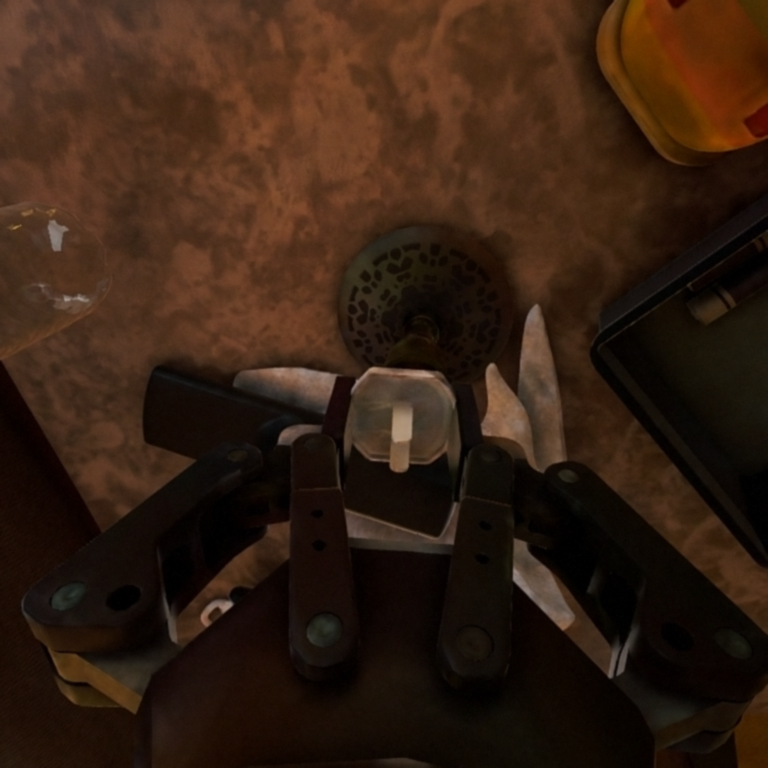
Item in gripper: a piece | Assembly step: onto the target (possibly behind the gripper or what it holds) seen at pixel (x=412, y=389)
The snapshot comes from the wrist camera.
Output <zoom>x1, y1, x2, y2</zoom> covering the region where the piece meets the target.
<zoom>270, 230, 530, 490</zoom>
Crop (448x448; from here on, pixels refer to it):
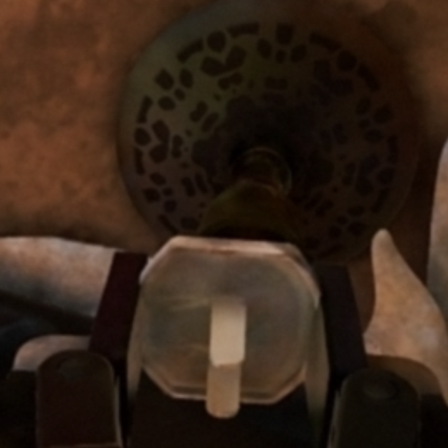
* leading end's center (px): (227, 319)
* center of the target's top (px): (245, 275)
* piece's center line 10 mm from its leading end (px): (225, 355)
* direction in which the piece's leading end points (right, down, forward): [0.06, -0.63, 0.77]
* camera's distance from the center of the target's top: 20.3 cm
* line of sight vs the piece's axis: 43°
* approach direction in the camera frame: [0.12, -0.45, 0.88]
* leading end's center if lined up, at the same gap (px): (234, 348)

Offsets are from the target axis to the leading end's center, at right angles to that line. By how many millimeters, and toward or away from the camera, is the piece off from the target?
6 mm toward the camera.

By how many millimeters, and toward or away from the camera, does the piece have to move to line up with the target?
6 mm away from the camera.

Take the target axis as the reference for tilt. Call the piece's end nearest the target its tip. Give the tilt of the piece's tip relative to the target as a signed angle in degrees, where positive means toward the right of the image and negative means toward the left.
-5°

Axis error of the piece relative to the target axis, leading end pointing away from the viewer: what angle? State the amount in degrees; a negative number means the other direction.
-12
